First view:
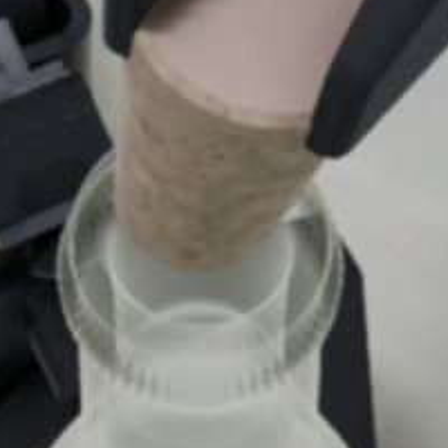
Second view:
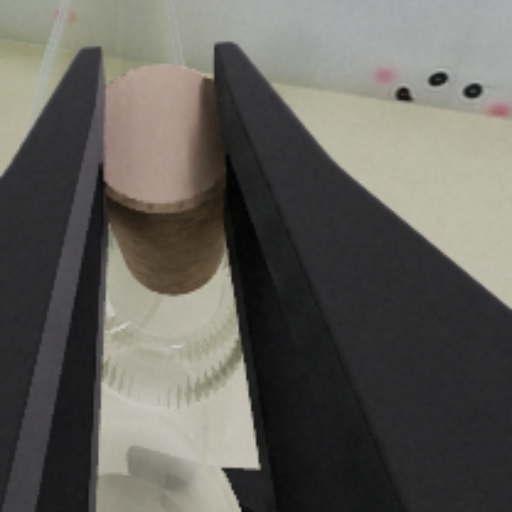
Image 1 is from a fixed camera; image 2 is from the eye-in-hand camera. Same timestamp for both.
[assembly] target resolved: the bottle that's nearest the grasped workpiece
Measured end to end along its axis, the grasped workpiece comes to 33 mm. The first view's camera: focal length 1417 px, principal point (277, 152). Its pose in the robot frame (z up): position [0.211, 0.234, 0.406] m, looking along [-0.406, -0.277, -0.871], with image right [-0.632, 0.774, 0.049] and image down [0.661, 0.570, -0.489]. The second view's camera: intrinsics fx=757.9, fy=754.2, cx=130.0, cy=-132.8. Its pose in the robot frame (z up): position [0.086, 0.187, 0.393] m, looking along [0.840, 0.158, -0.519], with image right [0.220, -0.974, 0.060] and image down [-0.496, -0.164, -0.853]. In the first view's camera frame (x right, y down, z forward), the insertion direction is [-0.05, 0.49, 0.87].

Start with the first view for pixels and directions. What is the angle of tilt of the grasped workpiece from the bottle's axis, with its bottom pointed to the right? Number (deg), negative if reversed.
-10.5
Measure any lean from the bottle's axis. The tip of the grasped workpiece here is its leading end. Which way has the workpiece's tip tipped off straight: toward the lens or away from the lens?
Toward the lens, by 2.5°.
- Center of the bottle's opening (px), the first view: (201, 226)
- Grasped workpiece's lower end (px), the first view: (193, 203)
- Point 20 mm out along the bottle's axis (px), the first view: (201, 131)
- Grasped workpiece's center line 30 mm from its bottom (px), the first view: (257, 31)
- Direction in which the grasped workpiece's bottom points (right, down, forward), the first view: [-0.23, 0.52, 0.82]
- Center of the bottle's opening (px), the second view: (166, 265)
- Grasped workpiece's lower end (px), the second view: (173, 243)
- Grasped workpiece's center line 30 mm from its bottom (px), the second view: (163, 142)
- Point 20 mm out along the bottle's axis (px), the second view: (177, 190)
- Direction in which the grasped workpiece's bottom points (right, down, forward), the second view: [0.08, 0.78, 0.62]
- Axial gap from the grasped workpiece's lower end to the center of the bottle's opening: 5.5 mm
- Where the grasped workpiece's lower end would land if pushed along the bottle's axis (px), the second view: (170, 263)
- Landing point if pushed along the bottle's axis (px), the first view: (194, 226)
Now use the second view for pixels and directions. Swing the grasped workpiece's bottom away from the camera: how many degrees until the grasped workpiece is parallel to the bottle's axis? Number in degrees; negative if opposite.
-8.5
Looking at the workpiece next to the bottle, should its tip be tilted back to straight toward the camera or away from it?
Its tip should be tilted back toward the camera.
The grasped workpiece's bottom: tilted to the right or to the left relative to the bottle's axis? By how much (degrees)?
Right, 6.7 deg
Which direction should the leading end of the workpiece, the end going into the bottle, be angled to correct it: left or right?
left
